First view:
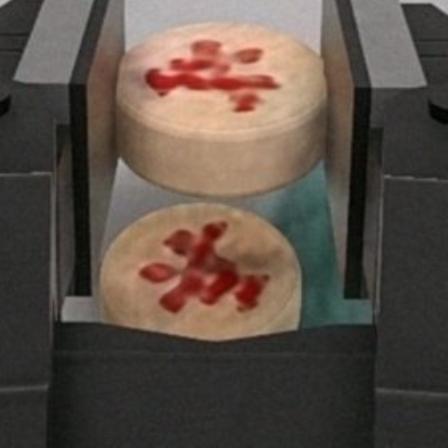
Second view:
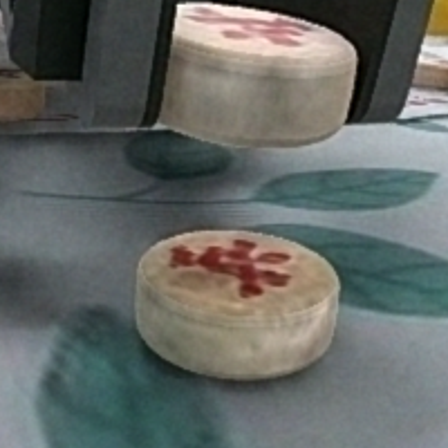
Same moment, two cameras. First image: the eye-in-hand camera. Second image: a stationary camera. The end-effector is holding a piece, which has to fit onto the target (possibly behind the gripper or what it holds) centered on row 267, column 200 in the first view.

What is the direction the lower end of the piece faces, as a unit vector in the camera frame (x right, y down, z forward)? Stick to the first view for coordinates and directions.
[-0.02, 0.89, 0.45]

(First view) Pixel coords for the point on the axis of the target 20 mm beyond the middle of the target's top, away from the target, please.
(201,141)

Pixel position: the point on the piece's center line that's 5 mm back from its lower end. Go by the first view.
(221,104)

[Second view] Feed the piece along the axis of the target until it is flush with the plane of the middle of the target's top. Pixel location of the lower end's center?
(222,267)

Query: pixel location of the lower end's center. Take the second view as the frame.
(236,109)

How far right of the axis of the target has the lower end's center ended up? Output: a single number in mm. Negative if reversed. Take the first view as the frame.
2.3

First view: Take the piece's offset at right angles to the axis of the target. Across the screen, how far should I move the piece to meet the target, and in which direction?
2.3 mm to the left

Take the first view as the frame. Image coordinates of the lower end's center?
(221,142)

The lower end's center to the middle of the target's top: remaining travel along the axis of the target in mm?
20.0 mm

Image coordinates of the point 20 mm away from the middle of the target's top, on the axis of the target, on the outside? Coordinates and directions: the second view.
(254,108)

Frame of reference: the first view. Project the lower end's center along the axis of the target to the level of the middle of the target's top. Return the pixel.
(219,266)

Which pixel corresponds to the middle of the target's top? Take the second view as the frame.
(239,265)

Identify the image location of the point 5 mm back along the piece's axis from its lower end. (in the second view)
(242,67)

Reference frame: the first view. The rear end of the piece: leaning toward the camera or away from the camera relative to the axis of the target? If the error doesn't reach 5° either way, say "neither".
away

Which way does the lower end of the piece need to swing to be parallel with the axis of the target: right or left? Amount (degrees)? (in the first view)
0°

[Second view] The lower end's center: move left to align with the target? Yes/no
no

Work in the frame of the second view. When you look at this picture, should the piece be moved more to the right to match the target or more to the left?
right

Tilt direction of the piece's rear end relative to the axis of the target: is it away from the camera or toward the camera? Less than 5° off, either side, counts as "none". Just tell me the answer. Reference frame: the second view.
toward
